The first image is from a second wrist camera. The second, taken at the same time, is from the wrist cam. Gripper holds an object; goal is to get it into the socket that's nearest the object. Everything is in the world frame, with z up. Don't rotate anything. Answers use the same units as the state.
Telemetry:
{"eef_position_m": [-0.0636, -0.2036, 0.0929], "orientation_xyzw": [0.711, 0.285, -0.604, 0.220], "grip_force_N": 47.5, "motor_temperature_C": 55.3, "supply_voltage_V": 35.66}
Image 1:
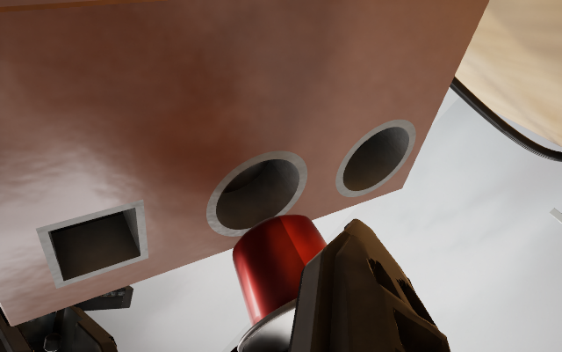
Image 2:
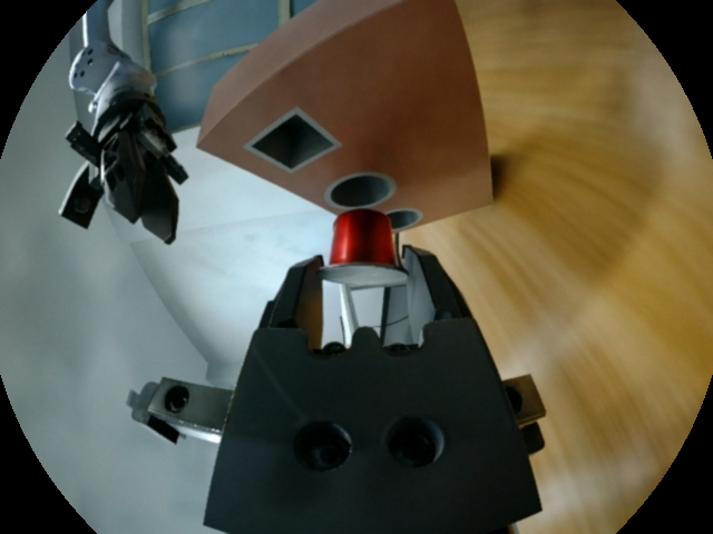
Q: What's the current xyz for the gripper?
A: [-0.0636, -0.2036, 0.0929]
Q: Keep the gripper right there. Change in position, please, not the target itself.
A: [0.0000, 0.0000, 0.0000]
